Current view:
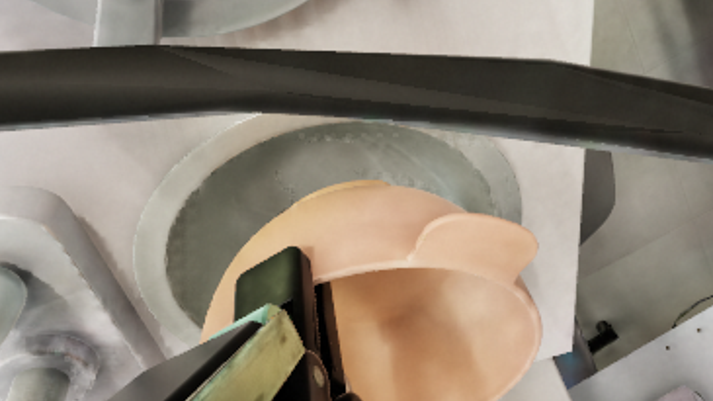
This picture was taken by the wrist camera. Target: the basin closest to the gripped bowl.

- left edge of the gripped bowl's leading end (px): [266, 260]
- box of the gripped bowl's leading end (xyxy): [266, 178, 444, 297]
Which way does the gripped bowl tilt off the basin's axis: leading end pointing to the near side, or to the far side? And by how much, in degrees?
4.3 degrees to the near side
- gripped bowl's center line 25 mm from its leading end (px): [365, 295]
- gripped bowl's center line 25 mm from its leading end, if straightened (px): [366, 291]
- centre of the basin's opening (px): [341, 256]
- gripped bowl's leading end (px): [357, 243]
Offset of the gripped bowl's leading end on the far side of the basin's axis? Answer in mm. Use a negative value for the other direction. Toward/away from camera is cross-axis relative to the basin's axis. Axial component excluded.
-12
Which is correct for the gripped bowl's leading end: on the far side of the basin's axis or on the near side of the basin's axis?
near side
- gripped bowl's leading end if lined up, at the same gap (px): [342, 265]
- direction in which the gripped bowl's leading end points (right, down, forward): [-0.18, -0.60, 0.78]
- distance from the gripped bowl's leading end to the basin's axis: 14 mm
